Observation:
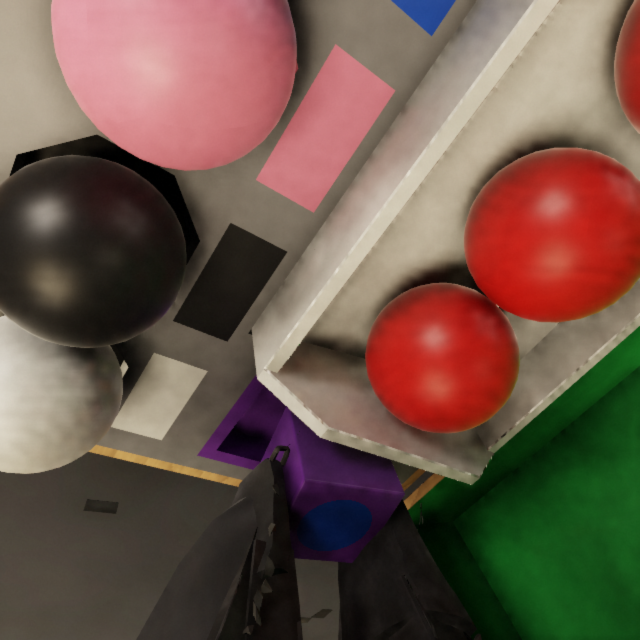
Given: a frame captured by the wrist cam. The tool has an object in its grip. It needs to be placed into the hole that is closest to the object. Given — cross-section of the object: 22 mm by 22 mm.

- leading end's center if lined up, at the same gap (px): x=289, y=457
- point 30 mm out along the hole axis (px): x=303, y=546
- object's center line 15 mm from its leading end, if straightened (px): x=326, y=502
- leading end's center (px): x=314, y=445
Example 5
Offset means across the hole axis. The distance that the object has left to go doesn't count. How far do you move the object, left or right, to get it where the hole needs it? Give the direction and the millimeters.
6.4 mm left
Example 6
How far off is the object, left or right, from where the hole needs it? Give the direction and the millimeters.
6.4 mm right
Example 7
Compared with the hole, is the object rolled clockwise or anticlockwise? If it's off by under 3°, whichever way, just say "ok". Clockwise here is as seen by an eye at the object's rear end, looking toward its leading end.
anticlockwise
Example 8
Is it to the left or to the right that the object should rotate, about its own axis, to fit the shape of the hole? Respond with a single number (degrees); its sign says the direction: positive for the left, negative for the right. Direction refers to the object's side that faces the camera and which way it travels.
-11
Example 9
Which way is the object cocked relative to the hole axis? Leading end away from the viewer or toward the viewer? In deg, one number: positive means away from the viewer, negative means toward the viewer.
+6
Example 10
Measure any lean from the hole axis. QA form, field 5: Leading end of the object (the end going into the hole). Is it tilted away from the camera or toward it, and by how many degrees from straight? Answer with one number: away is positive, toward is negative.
6°
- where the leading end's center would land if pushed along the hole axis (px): x=309, y=419
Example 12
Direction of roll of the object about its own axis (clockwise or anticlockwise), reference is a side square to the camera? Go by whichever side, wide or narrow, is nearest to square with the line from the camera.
clockwise
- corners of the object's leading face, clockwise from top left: x=287, y=400, x=375, y=418, x=338, y=484, x=254, y=472
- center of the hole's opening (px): x=284, y=431
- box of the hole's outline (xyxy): [214, 381, 354, 473]
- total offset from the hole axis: 6.9 mm
